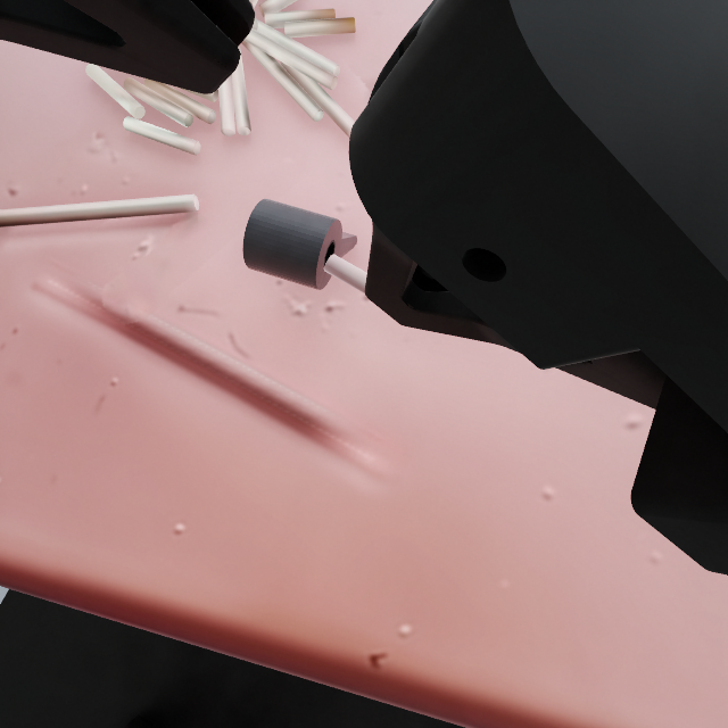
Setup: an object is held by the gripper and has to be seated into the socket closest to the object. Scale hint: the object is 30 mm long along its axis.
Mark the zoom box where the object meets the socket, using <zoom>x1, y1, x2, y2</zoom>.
<zoom>290, 210, 410, 330</zoom>
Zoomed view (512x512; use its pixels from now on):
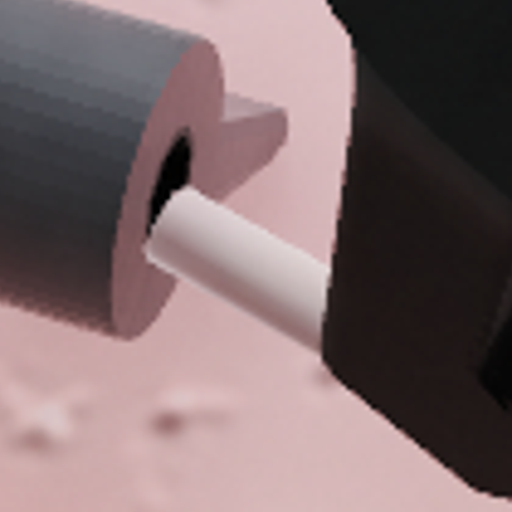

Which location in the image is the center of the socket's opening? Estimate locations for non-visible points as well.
[169, 193]

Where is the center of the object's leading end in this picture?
[161, 220]

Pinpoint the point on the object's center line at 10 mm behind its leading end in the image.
[302, 300]

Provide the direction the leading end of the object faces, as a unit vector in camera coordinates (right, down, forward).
[-0.87, -0.49, 0.00]

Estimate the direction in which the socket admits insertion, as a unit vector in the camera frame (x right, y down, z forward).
[-0.94, -0.31, 0.14]

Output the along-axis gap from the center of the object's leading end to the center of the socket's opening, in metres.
0.0020 m

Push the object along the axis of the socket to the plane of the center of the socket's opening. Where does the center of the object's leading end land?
[131, 211]

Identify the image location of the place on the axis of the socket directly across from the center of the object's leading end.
[198, 201]

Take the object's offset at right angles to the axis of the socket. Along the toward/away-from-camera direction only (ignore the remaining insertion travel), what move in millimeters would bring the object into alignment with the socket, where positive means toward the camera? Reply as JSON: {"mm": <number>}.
{"mm": -7.5}

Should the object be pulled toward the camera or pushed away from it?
pushed

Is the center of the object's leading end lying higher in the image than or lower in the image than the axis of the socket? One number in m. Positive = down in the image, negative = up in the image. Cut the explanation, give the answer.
+0.0018

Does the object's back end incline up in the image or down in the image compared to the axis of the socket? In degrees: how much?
Down, 12.7 degrees

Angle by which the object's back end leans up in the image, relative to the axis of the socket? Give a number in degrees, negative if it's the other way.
-12.7

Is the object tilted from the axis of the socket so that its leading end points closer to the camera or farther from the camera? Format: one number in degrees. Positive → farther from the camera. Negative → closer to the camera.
-5.9
